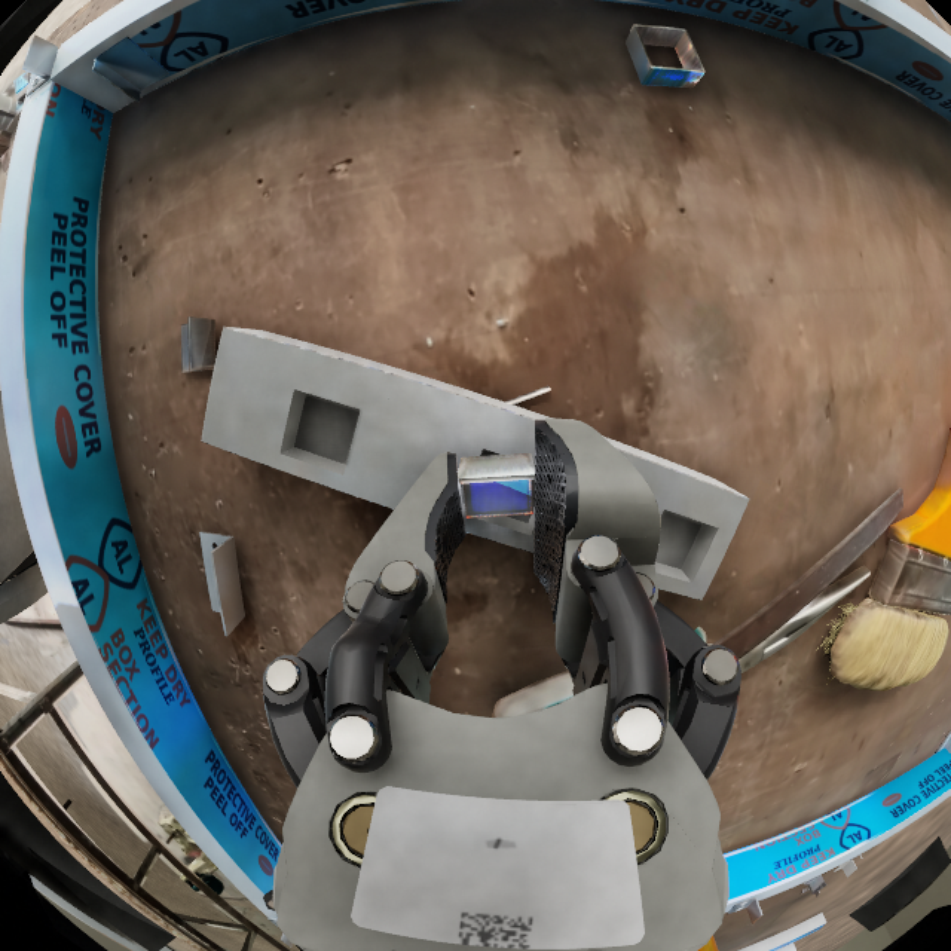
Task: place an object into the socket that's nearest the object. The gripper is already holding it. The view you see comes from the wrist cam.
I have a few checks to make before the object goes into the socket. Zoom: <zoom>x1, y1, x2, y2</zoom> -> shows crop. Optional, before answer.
<zoom>360, 360, 590, 590</zoom>
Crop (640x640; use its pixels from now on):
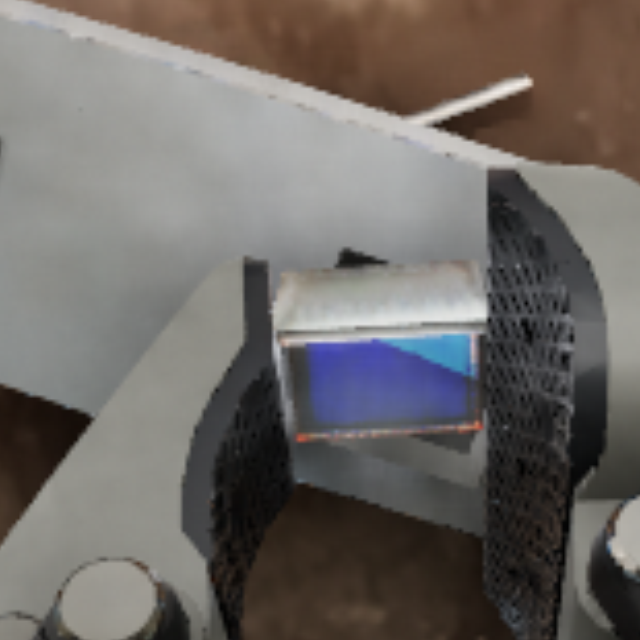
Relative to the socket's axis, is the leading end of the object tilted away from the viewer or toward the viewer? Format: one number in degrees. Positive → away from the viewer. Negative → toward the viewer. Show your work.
If it were straight, the object would be seen about 15° from end-on
It's seen about 19° from end-on
Its rear end leans 19 - 15 = 4° away from the viewer, so its leading end points toward the viewer
Answer: -4
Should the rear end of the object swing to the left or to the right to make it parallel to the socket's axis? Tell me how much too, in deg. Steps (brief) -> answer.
Leading end at (384,350)
10 mm back along its center line: (385,381)
If it were straight, that would be at (386,375)
The difference has a component of 1.4 px to the left
At about 9.66 px/mm, that's 1.4 / 9.66 = 0.1 mm
Its rear end leans asin(0.1 / 10) = 1° that way, so its leading end points to the right
Answer: Right, 1°
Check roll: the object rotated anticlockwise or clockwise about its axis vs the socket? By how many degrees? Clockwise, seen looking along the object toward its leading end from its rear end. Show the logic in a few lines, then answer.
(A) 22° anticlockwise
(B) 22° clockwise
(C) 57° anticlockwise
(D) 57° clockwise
Across its leading end, its midline runs from (290,356) to (479,344)
Matched to the socket, that would run from (294,321) to (473,378)
So it's rolled about 22° anticlockwise
Answer: A
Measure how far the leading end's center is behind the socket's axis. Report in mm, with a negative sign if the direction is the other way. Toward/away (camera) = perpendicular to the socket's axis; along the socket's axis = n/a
-3.4
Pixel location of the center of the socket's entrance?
(411,371)
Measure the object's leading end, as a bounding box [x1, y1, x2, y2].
[282, 259, 482, 437]
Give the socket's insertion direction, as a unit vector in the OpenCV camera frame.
[0.03, -0.24, 0.97]
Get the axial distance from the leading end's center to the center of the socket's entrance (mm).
2.1 mm
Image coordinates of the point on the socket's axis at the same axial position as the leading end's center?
(412,376)
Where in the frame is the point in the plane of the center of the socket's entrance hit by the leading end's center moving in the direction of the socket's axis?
(384,345)
